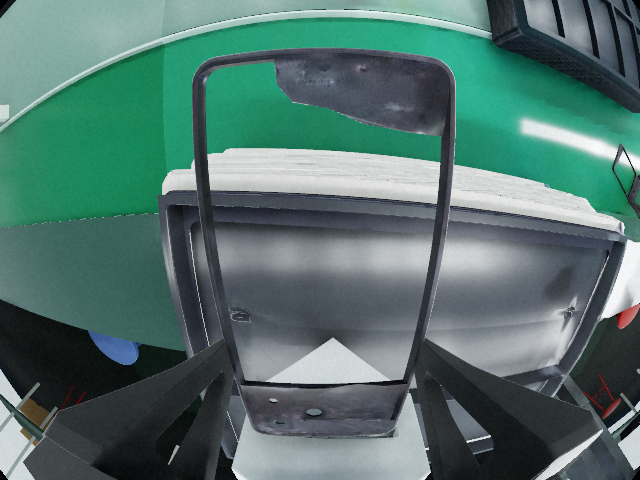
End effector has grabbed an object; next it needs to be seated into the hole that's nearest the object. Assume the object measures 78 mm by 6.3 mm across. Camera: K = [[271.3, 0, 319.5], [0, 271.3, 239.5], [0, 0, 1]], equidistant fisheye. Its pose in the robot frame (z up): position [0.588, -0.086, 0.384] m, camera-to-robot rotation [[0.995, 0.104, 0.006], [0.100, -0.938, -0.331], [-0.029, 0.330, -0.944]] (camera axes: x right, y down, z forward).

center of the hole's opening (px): (333,433)
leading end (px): (323,433)
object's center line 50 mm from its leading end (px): (324,379)
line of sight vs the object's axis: 29 degrees
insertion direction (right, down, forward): [-0.05, 0.94, 0.33]
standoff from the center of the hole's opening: 11.2 mm
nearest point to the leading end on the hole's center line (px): (335,424)
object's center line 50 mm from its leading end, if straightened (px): (330,377)
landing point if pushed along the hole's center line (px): (322,442)
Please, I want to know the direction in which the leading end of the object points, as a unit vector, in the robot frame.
[0.11, -0.99, -0.02]
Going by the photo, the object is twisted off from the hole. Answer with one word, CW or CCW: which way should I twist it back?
CW
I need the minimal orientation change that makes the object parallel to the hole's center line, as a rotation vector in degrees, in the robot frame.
[-1, 0, -3]
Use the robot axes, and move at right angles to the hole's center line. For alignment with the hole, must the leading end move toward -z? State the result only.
yes
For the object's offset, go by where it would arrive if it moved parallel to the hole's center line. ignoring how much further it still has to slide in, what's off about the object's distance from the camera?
it's too close
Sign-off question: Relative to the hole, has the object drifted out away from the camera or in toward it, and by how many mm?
In toward the camera, 7.5 mm
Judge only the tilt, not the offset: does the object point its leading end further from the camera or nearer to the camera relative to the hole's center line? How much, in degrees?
further, 1 degree
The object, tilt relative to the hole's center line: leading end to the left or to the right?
right
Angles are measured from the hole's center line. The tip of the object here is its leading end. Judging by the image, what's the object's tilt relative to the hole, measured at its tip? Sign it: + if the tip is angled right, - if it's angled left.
3°
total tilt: 3 degrees
